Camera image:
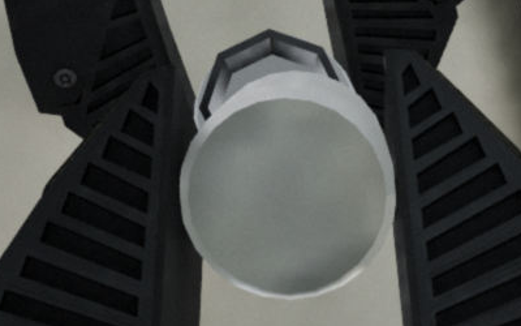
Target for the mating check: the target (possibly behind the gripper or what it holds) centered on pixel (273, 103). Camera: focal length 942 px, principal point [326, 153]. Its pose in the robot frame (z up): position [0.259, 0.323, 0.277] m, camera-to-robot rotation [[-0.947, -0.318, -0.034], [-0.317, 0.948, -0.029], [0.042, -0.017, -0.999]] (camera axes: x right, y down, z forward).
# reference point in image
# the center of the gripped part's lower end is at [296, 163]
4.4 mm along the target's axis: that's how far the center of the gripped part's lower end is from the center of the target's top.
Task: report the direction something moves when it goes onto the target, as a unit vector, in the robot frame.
[0.00, 0.00, -1.00]
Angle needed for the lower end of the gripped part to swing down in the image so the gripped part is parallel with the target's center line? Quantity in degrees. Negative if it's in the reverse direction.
10.9
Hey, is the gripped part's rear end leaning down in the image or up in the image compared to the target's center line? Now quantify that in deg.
Down, 10.9 degrees
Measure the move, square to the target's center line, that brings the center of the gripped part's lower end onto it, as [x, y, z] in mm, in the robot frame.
[6.7, -8.4, 0.0]
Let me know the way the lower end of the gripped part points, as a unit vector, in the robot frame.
[0.00, -0.20, -0.98]
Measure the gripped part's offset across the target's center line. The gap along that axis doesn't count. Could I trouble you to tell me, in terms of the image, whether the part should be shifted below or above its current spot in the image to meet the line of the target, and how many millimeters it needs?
Above, 10.1 mm
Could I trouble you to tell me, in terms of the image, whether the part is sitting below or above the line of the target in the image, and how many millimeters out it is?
Below, 10.1 mm
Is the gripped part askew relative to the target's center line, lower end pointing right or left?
Right
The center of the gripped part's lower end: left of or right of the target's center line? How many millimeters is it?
Right, 3.7 mm
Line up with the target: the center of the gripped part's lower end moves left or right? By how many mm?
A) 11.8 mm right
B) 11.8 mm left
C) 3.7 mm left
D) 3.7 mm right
C
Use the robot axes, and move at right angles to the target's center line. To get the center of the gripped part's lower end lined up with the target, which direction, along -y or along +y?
-y
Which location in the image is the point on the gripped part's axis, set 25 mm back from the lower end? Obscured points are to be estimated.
[287, 196]
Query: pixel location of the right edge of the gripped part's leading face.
[388, 164]
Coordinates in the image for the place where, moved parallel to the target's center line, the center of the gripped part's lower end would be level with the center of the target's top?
[296, 163]
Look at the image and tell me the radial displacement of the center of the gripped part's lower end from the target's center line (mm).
10.8 mm
